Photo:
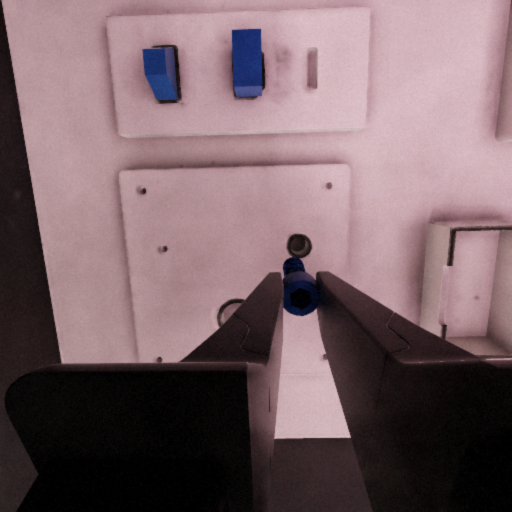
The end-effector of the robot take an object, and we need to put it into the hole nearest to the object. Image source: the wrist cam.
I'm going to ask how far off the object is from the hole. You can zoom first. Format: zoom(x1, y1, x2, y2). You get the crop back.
zoom(230, 210, 330, 310)
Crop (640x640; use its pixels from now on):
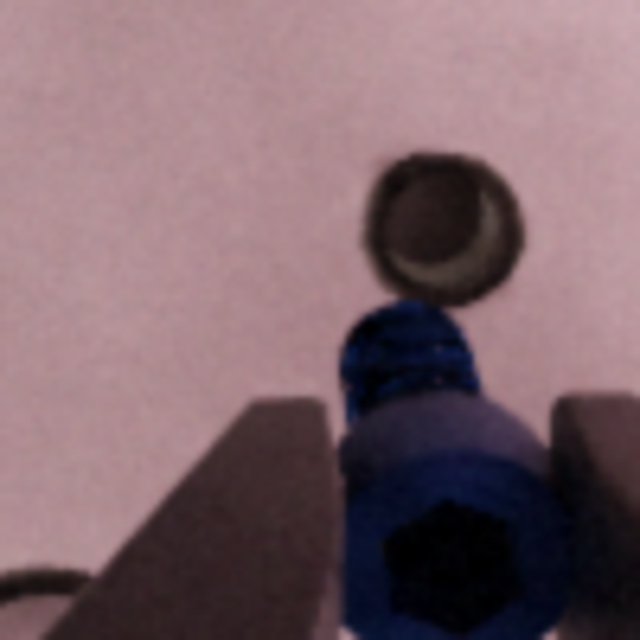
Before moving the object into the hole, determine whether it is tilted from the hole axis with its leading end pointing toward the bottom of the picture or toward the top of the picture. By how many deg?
8° up
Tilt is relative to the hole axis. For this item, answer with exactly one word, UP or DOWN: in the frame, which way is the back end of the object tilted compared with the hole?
DOWN
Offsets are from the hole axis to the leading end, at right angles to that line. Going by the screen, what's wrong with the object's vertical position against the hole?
It's low
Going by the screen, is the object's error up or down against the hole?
The error is down on the screen.
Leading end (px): (404, 359)
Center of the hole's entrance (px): (441, 231)
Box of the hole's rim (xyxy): [385, 174, 499, 286]
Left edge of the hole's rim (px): (383, 230)
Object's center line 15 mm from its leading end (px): (427, 459)
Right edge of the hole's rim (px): (499, 231)
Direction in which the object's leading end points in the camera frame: [0.02, -0.34, 0.94]
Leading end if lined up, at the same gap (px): (506, 328)
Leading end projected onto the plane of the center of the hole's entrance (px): (360, 255)
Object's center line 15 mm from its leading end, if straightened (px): (431, 423)
